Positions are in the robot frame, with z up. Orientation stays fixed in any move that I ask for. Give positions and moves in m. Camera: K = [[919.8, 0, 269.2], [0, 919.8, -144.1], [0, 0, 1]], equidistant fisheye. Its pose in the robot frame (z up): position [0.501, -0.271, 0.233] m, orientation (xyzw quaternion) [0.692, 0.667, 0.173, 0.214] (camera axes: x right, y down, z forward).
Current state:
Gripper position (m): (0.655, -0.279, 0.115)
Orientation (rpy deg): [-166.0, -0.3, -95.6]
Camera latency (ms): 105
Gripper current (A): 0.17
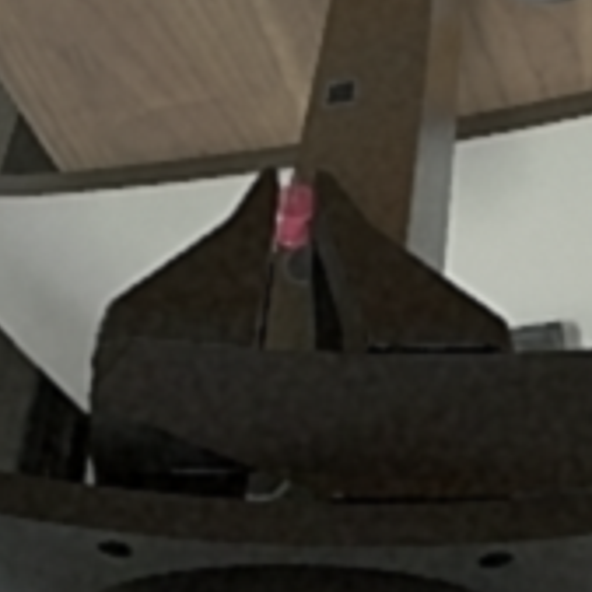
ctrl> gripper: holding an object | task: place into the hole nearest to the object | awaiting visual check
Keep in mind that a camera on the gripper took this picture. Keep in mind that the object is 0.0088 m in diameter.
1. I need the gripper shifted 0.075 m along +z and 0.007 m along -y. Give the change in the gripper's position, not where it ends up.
(0.000, -0.007, 0.075)
